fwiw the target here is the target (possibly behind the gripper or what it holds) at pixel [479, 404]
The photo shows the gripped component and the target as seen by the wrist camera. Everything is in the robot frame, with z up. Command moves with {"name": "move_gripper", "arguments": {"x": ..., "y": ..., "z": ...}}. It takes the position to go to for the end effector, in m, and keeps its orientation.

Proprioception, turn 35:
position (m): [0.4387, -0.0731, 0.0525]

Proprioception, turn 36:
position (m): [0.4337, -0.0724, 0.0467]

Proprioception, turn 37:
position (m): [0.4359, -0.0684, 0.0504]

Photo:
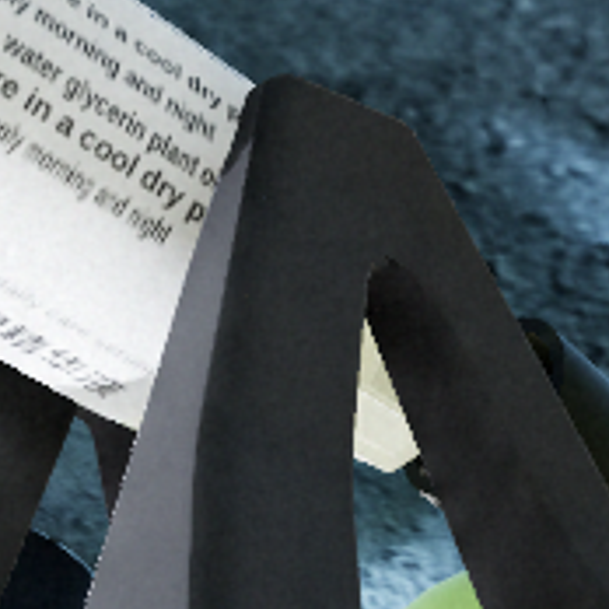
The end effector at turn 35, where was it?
[0.4387, -0.0731, 0.0525]

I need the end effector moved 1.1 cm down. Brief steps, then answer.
Now at [0.4359, -0.0684, 0.0504]
Move by [0.0000, 0.0000, -0.0110]
x: 0.4359 + 0.0000 = 0.4359
y: -0.0684 + 0.0000 = -0.0684
z: 0.0504 - 0.0110 = 0.0394
=> {"name": "move_gripper", "arguments": {"x": 0.4359, "y": -0.0684, "z": 0.0394}}
